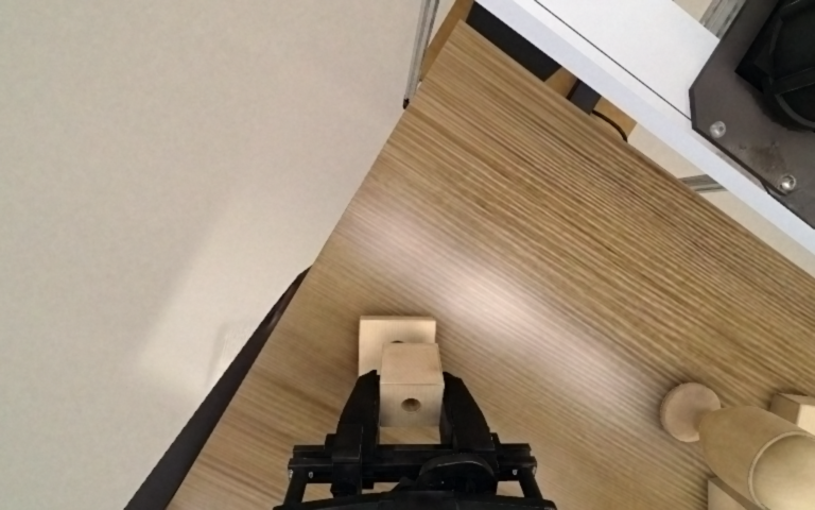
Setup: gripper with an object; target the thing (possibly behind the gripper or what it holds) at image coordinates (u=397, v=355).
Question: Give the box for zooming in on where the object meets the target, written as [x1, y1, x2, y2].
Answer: [330, 250, 520, 440]
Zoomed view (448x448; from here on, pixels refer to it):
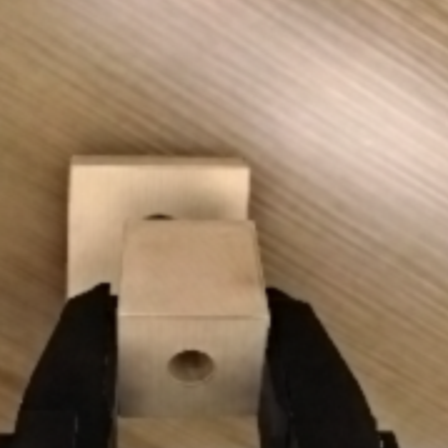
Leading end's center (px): [187, 266]
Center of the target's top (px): [158, 248]
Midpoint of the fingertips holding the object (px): [186, 326]
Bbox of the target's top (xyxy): [65, 165, 251, 330]
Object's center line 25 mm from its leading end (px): [190, 351]
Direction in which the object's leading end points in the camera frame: [-0.02, -0.42, 0.91]
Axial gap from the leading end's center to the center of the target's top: 11.2 mm
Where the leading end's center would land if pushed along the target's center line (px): [183, 248]
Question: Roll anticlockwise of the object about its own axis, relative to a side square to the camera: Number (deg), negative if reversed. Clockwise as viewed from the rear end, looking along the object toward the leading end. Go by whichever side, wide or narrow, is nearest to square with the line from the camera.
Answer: -4
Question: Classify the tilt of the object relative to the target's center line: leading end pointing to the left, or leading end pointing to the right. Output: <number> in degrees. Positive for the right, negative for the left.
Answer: +5
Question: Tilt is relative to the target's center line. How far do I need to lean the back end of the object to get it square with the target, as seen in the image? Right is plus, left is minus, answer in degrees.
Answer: 5°
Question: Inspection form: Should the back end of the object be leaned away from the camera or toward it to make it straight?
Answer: The back end should be leaned 18° toward the camera.
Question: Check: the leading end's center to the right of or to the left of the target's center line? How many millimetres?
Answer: Right, 6.4 mm
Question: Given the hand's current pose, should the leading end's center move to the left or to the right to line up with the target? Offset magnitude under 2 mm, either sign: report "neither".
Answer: Left
